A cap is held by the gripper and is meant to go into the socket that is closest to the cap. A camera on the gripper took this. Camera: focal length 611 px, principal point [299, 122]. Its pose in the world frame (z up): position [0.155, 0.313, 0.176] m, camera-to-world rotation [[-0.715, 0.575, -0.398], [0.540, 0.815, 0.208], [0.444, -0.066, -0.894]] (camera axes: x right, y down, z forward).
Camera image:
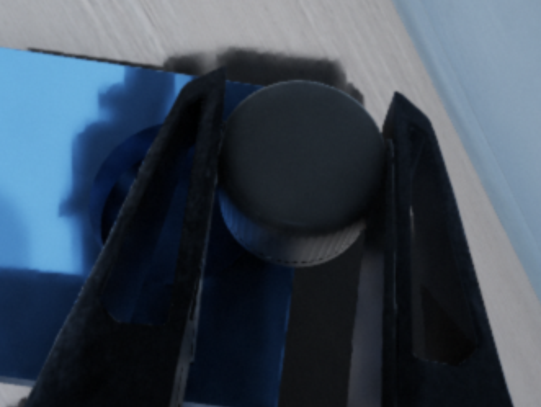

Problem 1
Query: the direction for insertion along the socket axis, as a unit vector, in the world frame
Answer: [0.00, 0.53, -0.85]

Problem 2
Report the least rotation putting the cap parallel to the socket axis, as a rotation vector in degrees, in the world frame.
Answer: [0, -1, -1]

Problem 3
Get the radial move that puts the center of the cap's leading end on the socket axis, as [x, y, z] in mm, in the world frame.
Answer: [17.0, -12.9, -8.1]
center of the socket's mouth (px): [178, 197]
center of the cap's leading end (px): [295, 192]
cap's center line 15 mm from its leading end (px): [301, 160]
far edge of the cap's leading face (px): [292, 126]
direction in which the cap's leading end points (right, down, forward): [-0.08, 0.48, 0.88]
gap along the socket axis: 2.2 mm
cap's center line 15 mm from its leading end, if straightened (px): [302, 159]
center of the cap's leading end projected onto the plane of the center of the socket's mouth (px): [294, 196]
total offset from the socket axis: 22.8 mm
